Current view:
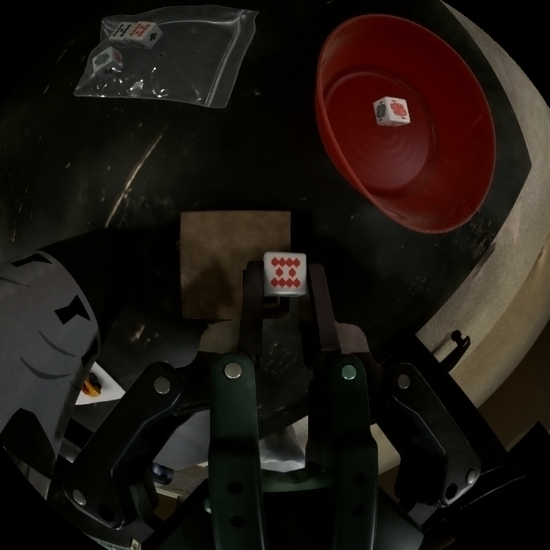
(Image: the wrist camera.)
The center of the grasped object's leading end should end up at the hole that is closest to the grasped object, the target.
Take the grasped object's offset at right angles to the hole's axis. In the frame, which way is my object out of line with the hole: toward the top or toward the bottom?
top

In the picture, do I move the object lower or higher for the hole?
Move it lower in the picture.

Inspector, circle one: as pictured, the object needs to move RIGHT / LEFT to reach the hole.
Left

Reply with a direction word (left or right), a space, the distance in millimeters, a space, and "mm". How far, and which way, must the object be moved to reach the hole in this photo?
left 8.4 mm

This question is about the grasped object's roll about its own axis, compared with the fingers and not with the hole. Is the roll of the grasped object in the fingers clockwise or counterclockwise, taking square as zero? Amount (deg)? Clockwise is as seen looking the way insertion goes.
counterclockwise, 2 degrees

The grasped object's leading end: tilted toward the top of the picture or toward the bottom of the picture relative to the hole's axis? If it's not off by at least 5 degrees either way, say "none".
down

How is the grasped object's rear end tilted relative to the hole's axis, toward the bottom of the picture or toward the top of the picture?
up
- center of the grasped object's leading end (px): (280, 278)
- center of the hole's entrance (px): (260, 289)
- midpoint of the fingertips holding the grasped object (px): (282, 277)
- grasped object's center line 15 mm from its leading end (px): (285, 273)
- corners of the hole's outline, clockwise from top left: (241, 269), (280, 269), (279, 307), (241, 307)
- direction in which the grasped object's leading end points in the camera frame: [-0.11, 0.15, 0.98]
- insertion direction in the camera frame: [-0.10, -0.10, 0.99]

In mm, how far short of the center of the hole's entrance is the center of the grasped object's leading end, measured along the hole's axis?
Hard to tell when looking along the axis: probably 0 to 10 mm. A look from the side would settle it.
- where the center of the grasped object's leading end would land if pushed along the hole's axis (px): (279, 277)
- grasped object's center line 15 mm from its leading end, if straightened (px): (285, 282)
